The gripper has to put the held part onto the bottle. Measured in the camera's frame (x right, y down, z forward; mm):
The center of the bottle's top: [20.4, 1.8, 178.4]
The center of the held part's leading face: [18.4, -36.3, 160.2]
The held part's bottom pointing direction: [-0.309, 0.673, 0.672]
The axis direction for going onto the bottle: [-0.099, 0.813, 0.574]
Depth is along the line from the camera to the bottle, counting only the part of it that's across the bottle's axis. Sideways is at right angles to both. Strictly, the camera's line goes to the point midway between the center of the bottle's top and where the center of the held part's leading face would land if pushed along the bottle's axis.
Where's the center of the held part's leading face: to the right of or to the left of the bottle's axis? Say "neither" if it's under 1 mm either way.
Left
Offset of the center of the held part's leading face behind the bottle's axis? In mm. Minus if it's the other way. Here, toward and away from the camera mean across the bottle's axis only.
6
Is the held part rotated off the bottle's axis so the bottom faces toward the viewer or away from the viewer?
Away
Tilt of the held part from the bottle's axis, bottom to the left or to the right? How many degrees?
Left, 13.9°
